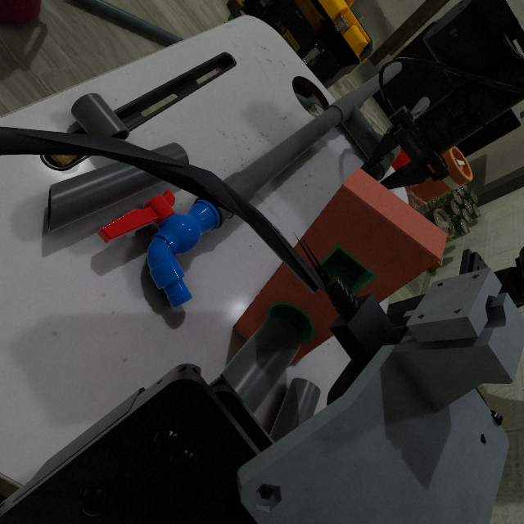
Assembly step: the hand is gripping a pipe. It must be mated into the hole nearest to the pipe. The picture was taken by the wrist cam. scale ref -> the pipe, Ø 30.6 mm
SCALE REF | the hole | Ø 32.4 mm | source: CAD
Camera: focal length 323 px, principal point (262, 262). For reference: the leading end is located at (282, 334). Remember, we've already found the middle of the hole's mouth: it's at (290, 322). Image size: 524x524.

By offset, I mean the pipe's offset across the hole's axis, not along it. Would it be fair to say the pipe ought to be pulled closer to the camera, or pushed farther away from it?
pulled

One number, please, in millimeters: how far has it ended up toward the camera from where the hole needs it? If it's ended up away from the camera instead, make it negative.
-6 mm

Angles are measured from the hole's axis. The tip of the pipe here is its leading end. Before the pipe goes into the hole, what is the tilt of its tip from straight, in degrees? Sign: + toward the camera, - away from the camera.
-6°

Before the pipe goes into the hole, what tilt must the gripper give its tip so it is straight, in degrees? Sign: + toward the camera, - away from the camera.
+6°

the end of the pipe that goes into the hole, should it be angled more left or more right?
left

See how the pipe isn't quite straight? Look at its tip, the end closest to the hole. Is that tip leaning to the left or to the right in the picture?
Right

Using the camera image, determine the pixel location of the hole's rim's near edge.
(298, 310)

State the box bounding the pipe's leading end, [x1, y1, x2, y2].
[263, 316, 301, 352]

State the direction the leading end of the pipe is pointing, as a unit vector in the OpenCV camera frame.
[0.52, -0.46, 0.72]

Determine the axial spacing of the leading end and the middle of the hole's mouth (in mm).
8 mm

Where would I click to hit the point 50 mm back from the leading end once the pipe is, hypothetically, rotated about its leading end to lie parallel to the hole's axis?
(242, 394)

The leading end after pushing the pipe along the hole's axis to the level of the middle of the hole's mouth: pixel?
(287, 326)
